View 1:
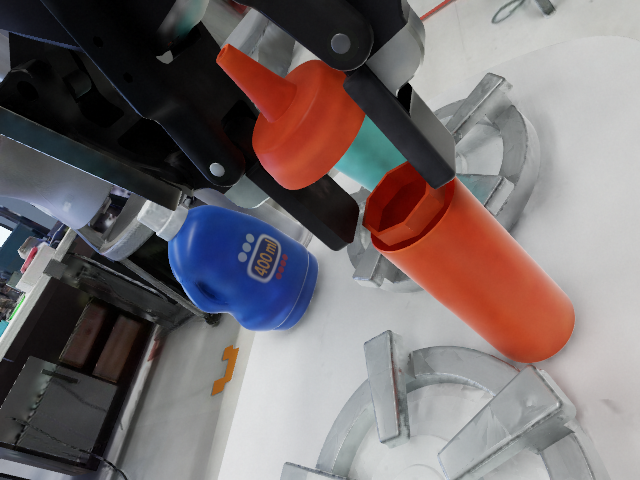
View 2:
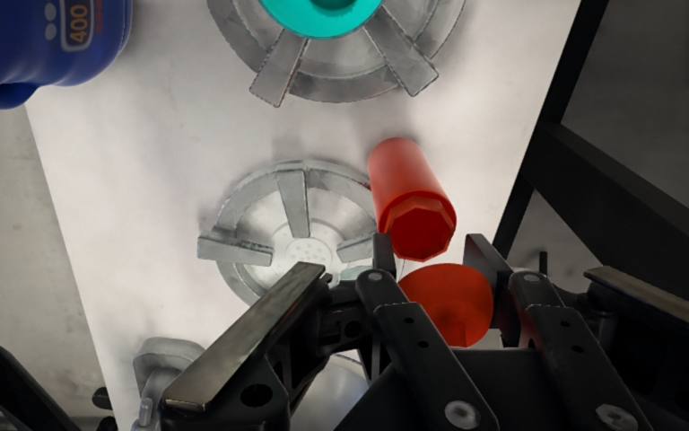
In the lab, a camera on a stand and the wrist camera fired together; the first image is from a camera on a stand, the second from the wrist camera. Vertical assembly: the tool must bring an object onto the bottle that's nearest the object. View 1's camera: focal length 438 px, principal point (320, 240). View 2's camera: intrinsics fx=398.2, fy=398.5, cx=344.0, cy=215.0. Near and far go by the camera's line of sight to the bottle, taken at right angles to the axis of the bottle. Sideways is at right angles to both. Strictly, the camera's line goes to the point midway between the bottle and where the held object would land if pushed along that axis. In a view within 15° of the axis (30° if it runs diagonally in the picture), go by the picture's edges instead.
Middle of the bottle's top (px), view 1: (394, 196)
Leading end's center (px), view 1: (320, 133)
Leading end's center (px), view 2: (439, 298)
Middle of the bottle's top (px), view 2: (419, 234)
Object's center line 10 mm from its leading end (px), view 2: (444, 321)
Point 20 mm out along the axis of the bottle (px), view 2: (425, 263)
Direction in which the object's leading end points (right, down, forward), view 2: [0.01, -0.61, 0.79]
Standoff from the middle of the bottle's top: 35 mm
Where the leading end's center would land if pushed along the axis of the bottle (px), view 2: (425, 243)
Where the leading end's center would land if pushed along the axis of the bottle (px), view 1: (403, 200)
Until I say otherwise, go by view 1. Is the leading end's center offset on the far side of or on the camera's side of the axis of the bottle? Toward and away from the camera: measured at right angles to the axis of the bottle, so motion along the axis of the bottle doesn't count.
Camera's side
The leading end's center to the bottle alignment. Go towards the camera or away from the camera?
Away
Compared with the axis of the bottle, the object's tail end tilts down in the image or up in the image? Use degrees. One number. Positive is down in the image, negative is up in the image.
2
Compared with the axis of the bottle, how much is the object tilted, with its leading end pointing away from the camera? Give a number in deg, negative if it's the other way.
7
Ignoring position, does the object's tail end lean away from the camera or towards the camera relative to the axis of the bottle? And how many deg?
7° towards
